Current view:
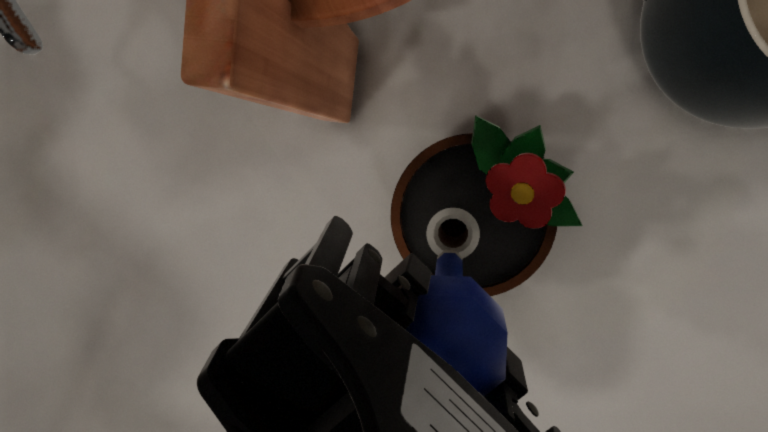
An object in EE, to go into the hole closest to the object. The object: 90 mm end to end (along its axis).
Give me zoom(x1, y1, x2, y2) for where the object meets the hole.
zoom(390, 180, 520, 310)
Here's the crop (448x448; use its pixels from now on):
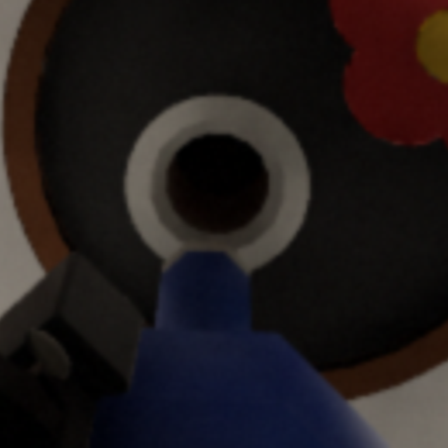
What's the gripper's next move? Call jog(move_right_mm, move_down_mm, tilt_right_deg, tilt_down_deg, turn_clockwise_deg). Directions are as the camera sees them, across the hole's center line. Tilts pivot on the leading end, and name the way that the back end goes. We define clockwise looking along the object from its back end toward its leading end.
jog(1.0, -9.6, 0, -7, 0)
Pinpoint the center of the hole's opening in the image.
(216, 186)
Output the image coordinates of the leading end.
(206, 274)
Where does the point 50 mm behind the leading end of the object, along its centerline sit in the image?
(197, 437)
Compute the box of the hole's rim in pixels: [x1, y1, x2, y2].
[154, 124, 279, 247]
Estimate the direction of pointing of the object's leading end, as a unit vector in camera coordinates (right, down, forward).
[0.13, -0.23, 0.97]
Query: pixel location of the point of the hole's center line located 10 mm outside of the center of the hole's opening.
(215, 198)
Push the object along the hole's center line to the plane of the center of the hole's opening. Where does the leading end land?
(207, 265)
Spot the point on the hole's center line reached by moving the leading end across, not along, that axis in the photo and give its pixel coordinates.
(216, 193)
